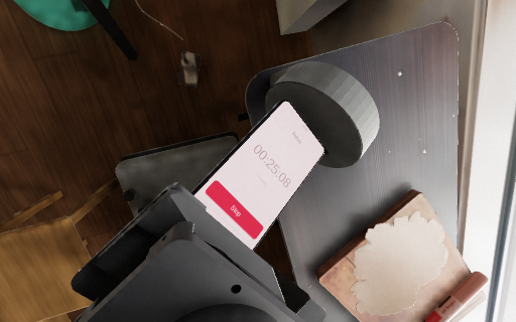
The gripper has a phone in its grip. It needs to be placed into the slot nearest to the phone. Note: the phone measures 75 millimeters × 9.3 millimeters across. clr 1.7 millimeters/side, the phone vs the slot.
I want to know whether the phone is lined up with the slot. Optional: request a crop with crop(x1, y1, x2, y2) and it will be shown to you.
crop(170, 30, 380, 240)
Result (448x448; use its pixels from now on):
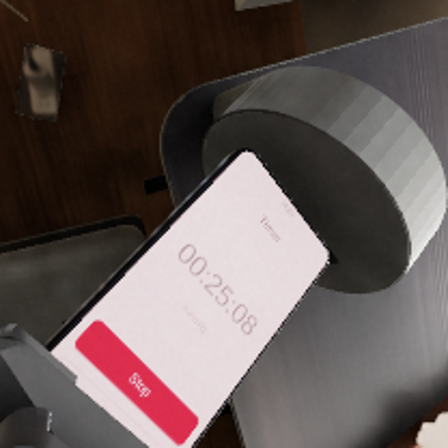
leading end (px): (288, 202)
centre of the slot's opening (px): (293, 213)
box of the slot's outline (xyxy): [243, 154, 341, 264]
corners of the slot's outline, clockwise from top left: (243, 159), (257, 154), (341, 263), (325, 264)
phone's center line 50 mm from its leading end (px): (230, 270)
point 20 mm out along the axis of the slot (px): (272, 237)
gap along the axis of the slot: 10 mm
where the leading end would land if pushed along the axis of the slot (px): (299, 188)
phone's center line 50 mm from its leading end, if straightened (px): (226, 272)
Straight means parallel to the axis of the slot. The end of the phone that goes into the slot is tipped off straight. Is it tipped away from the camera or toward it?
away
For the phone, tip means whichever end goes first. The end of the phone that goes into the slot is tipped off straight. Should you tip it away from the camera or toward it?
toward
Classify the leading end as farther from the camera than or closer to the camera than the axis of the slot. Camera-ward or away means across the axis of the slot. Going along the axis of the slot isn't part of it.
closer
